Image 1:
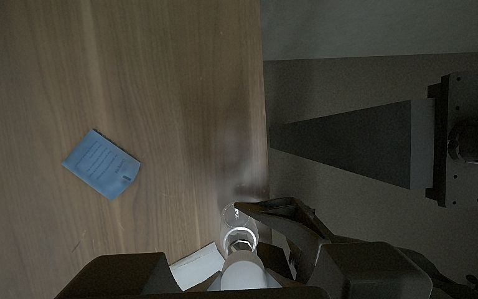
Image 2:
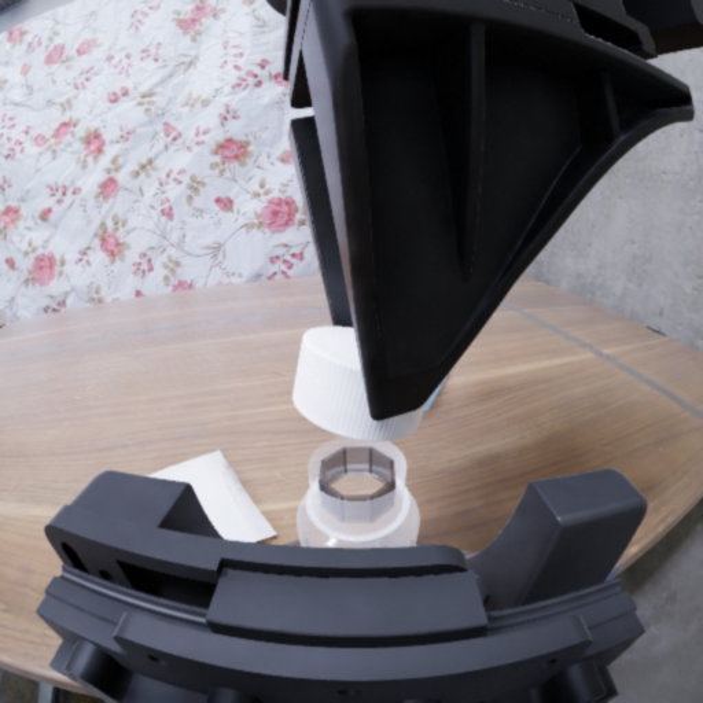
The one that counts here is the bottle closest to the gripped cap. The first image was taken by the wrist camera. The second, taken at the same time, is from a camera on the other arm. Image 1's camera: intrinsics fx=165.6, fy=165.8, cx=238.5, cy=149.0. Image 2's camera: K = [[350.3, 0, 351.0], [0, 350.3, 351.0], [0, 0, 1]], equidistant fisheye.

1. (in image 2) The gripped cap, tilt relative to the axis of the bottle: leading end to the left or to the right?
left
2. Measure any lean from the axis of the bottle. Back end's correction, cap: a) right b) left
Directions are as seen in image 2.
b
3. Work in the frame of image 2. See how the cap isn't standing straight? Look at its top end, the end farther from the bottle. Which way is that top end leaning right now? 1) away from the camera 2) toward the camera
1
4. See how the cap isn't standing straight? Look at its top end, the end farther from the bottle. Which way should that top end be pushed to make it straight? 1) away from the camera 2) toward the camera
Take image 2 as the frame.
2
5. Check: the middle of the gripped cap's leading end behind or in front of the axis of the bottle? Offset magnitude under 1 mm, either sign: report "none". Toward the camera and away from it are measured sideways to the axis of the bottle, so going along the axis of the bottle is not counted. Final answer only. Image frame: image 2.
none
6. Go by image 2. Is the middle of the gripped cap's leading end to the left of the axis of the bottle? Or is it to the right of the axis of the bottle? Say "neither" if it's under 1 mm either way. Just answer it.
neither
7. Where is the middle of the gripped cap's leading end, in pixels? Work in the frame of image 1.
x=243, y=273
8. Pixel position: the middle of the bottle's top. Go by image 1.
x=240, y=252
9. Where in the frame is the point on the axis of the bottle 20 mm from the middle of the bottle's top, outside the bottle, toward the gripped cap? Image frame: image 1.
x=242, y=268
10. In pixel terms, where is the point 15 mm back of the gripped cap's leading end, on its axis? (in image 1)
x=243, y=284
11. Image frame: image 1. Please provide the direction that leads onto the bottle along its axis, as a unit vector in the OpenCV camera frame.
[-0.07, -0.09, 0.99]
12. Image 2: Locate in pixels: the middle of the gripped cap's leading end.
x=357, y=405
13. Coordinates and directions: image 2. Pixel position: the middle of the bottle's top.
x=357, y=470
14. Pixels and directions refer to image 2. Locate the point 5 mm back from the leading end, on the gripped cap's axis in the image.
x=360, y=389
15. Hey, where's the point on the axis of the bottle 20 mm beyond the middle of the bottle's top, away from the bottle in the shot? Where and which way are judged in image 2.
x=356, y=420
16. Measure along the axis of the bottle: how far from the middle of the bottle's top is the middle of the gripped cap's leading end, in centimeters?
2.54 cm
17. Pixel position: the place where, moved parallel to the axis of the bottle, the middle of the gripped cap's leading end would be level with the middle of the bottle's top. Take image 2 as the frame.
x=357, y=470
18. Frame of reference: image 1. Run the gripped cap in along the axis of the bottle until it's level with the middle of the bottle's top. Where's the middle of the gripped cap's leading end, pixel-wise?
x=240, y=252
